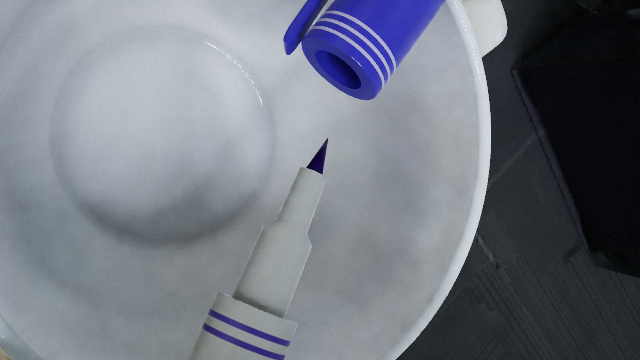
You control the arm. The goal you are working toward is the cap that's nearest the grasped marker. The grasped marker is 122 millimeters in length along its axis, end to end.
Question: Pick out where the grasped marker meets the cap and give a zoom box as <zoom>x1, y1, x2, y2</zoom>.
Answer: <zoom>170, 0, 440, 270</zoom>
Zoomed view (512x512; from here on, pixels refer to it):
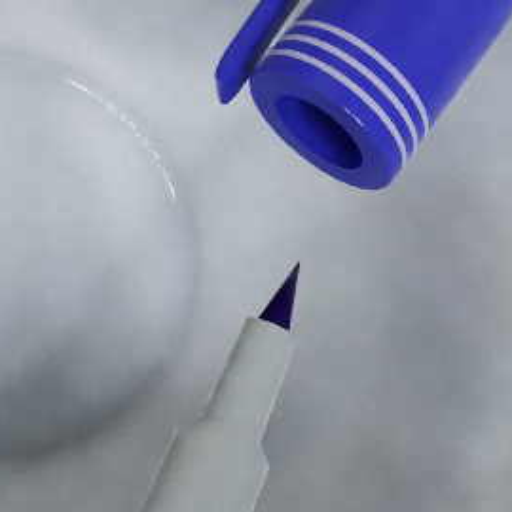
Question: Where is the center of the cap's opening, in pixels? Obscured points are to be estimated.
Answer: (318, 132)
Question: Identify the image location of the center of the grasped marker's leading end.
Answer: (300, 258)
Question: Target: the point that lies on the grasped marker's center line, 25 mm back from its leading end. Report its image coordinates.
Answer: (206, 486)
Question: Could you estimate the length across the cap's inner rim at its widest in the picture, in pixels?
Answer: 108 px
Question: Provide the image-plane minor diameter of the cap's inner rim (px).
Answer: 39 px
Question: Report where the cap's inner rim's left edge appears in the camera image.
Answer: (275, 99)
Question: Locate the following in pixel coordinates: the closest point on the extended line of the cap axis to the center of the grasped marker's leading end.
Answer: (253, 216)
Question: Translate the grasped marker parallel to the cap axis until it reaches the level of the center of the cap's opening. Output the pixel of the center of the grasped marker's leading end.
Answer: (364, 175)
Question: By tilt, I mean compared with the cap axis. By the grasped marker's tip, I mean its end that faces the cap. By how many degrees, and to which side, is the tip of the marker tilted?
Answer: 14° to the left
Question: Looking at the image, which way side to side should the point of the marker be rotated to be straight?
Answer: Right
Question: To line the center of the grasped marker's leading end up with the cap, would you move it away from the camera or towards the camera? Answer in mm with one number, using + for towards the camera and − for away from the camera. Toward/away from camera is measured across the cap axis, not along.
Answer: +1.6
